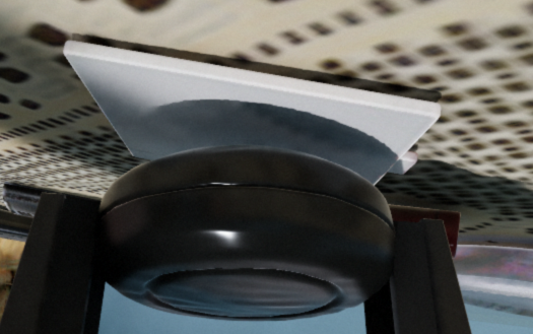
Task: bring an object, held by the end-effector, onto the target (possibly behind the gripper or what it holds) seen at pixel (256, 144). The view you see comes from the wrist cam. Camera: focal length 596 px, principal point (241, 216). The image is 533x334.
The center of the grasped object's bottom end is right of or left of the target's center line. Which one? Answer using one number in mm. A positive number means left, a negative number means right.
+0.3
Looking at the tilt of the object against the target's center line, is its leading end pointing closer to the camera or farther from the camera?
farther
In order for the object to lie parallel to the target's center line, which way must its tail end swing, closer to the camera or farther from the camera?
farther
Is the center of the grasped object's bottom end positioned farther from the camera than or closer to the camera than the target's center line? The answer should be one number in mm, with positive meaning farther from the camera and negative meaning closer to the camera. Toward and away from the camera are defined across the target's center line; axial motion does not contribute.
-0.8
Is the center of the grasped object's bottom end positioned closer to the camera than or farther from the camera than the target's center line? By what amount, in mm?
closer, 0.8 mm
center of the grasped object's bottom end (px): (245, 195)
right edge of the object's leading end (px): (361, 201)
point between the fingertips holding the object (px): (242, 209)
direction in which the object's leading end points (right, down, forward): [0.03, -0.93, 0.37]
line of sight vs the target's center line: 73°
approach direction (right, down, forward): [0.18, -0.97, 0.17]
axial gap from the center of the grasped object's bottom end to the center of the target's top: 12.4 mm
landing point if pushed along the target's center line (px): (254, 142)
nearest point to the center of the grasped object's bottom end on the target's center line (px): (246, 196)
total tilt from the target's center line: 15°
